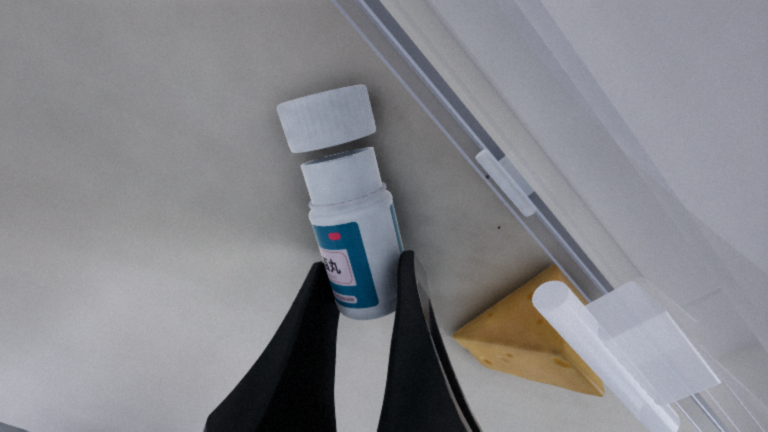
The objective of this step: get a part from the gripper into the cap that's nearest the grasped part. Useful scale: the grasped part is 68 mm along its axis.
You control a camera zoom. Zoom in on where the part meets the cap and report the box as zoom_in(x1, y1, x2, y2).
zoom_in(200, 70, 460, 330)
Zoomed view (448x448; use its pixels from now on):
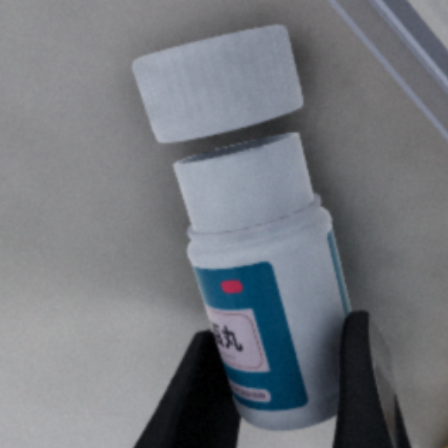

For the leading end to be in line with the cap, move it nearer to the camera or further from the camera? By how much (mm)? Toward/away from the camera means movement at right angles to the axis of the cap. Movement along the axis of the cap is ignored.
Hard to tell from this view: probably between 12 mm nearer and 6 mm further. A closer look or another angle would help.

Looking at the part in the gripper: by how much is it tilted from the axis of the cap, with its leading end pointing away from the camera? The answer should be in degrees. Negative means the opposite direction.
4.2

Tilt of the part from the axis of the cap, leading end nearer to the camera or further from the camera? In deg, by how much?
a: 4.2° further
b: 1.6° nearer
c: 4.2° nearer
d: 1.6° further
a
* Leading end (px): [236, 148]
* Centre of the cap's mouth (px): [231, 122]
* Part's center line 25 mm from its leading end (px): [263, 245]
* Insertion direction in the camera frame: [-0.22, -0.91, -0.36]
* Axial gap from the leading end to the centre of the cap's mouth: 6 mm
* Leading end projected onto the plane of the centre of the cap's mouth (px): [229, 123]
